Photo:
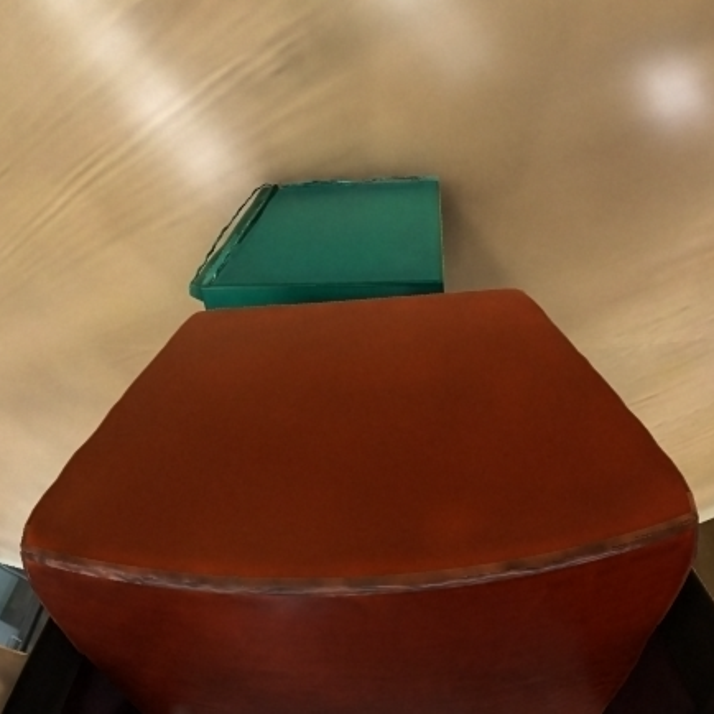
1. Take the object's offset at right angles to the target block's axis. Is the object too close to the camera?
Yes.

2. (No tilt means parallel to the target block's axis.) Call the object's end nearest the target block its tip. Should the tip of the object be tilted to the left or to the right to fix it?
The tip should be tilted to the right.

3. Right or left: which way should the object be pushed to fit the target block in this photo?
It should be pushed to the left.

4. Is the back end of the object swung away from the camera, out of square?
No

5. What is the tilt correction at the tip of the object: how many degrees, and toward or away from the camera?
16° toward the camera

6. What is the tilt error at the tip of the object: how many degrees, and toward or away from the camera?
16° away from the camera
